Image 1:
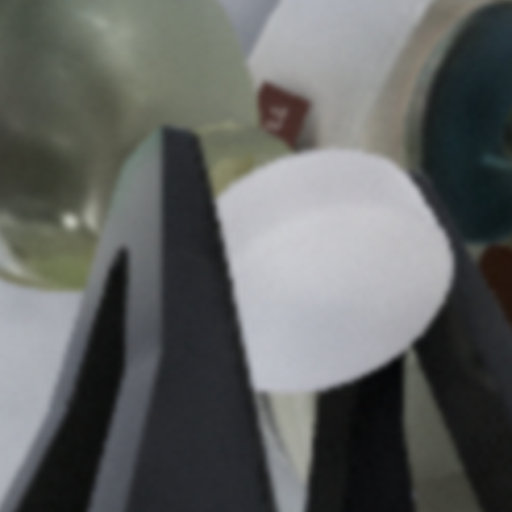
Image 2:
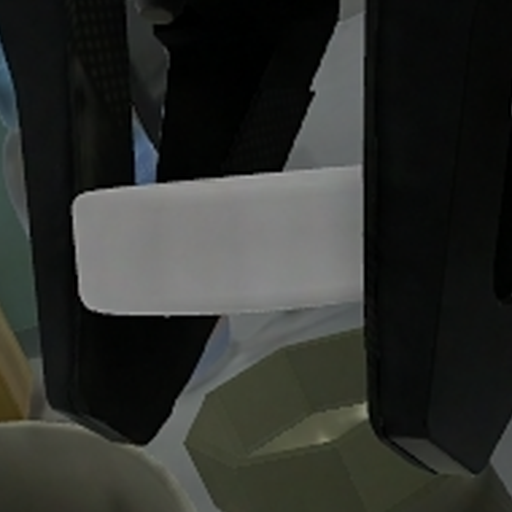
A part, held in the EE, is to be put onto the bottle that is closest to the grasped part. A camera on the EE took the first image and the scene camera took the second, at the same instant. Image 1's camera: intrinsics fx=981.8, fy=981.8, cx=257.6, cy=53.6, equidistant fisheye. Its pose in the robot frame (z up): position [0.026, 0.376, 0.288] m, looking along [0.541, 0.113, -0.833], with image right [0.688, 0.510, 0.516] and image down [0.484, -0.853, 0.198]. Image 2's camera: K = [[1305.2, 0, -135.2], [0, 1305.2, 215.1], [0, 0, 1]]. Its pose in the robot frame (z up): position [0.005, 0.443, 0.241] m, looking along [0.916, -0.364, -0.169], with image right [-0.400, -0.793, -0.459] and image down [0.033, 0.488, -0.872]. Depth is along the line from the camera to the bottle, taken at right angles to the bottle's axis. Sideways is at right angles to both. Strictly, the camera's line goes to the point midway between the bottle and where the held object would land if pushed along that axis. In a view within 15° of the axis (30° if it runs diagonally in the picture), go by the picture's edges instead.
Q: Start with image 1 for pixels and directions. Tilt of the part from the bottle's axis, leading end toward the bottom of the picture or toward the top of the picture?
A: up

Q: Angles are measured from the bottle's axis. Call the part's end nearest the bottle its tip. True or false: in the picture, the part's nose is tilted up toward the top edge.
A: True

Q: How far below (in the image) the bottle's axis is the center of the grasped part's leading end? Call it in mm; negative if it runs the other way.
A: -2

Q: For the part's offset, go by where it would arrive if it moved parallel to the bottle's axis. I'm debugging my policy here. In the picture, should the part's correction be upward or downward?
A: Downward
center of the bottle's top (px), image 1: [246, 230]
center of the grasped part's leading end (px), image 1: [302, 245]
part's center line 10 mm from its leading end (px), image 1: [328, 302]
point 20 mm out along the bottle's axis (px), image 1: [332, 288]
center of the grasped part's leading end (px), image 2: [244, 298]
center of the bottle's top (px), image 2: [306, 392]
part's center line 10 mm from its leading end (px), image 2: [235, 194]
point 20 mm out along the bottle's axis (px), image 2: [223, 217]
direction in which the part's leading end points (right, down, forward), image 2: [0.10, 1.00, 0.02]
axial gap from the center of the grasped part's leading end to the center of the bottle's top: 12 mm
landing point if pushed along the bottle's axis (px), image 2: [296, 406]
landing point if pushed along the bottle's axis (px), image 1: [251, 212]

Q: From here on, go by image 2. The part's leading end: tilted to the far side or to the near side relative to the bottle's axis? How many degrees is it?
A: 14° to the near side

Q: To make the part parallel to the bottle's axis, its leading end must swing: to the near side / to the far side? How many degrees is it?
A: 14° to the far side
